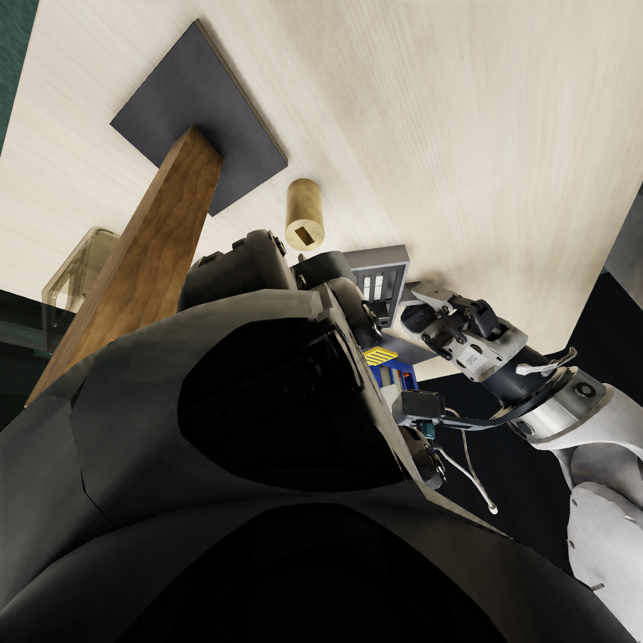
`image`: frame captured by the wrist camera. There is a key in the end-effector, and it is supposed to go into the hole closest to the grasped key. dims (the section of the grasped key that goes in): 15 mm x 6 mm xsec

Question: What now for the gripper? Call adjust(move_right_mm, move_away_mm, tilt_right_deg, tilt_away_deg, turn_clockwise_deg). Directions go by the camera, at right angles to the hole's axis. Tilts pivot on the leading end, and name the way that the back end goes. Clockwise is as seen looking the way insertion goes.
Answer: adjust(1.0, -4.1, -9, -2, 0)

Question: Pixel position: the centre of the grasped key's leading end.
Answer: x=303, y=257

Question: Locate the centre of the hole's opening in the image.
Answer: x=304, y=236

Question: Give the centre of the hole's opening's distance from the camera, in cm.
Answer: 18.7 cm

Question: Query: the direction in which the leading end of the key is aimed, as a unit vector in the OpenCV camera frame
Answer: [-0.20, -0.86, 0.47]

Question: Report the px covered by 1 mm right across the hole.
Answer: 1.4

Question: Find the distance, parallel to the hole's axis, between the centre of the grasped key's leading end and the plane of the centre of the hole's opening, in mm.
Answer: 17 mm

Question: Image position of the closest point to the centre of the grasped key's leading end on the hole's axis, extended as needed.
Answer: x=305, y=252

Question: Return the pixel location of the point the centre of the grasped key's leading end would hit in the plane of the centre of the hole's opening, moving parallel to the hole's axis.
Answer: x=303, y=240
